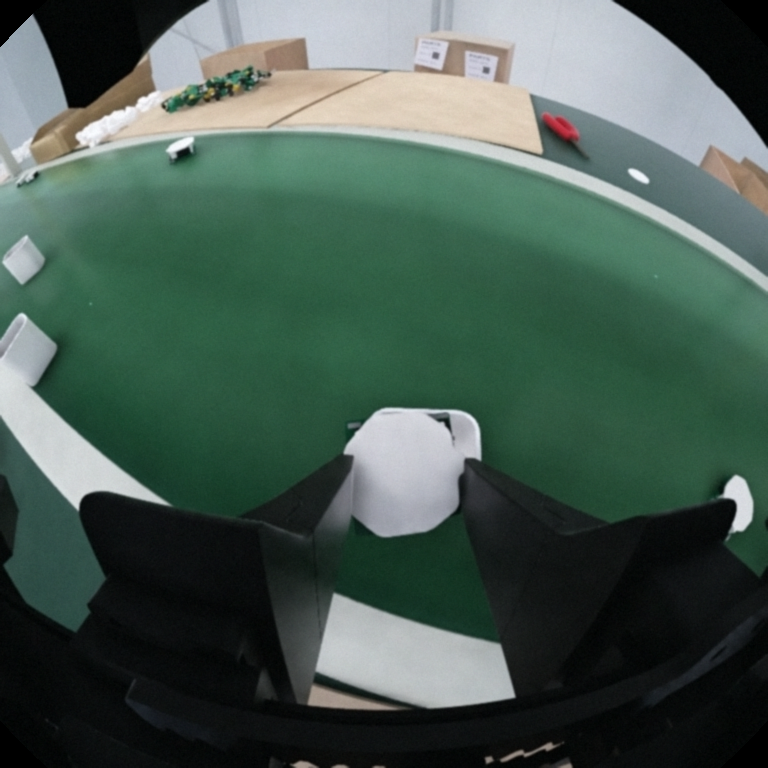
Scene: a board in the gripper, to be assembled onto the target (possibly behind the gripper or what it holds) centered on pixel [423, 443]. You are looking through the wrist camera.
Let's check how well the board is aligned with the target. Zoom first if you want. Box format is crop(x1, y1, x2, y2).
crop(260, 340, 560, 640)
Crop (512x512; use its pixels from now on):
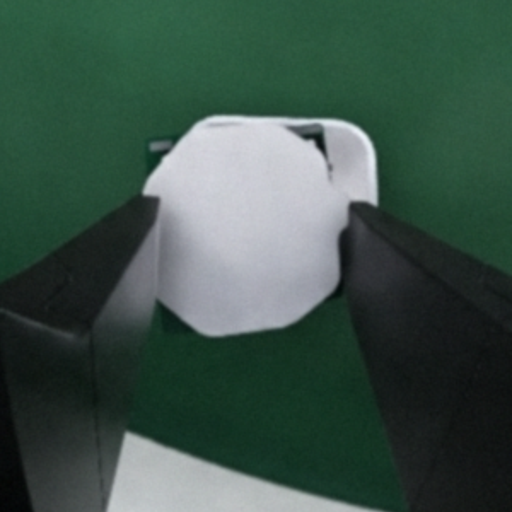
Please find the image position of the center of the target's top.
[279, 176]
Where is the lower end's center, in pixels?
[244, 226]
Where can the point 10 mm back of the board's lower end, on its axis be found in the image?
[251, 226]
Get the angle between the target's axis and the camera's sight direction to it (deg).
19°
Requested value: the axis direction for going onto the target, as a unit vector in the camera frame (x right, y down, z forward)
[0.01, 0.46, 0.89]
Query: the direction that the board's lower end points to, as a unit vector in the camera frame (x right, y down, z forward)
[-0.07, 0.25, 0.96]
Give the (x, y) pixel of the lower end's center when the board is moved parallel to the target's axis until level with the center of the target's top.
[243, 234]
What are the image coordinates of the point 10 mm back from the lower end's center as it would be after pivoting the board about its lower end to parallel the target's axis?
[247, 214]
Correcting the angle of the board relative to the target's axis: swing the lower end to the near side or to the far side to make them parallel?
near side
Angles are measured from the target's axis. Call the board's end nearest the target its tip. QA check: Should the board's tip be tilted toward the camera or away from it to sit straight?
The tip should be tilted 11° toward the camera.
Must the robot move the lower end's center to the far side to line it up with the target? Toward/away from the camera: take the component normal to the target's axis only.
yes
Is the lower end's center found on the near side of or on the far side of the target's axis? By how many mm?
near side, 14.1 mm
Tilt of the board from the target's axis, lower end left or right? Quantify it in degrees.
left, 8°
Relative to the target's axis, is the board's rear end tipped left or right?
right
